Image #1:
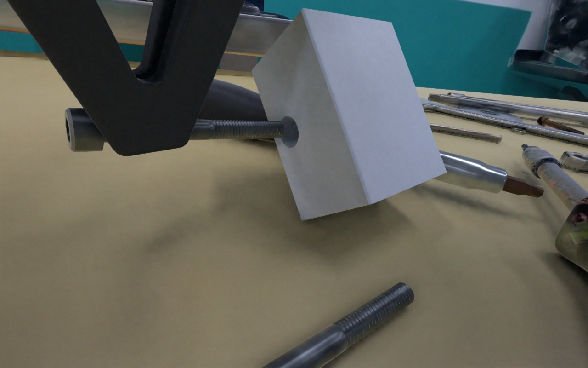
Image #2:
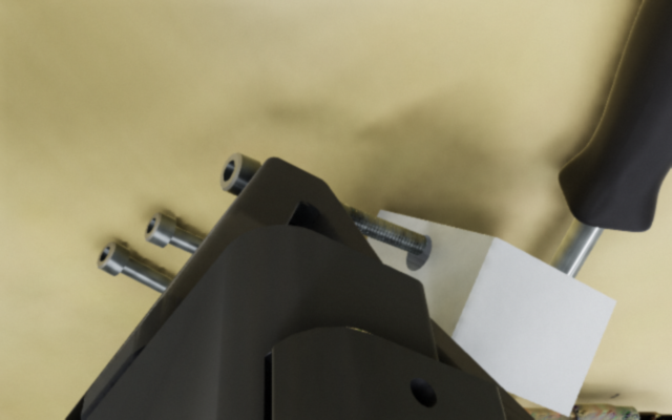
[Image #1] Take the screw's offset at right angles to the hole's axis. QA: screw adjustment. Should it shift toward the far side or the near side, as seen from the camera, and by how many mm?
Near side, 2.0 mm
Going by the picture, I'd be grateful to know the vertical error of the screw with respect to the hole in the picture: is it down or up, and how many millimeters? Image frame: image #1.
Up, 1.1 mm
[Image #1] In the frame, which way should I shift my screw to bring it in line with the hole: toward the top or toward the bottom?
bottom
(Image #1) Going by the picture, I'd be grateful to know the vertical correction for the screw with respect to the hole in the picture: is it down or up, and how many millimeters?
Down, 1.1 mm
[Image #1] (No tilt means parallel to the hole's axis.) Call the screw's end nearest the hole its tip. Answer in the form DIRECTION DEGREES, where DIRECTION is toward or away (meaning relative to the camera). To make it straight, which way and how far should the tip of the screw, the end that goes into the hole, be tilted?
toward 3.0
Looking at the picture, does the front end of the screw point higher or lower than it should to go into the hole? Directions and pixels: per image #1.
lower
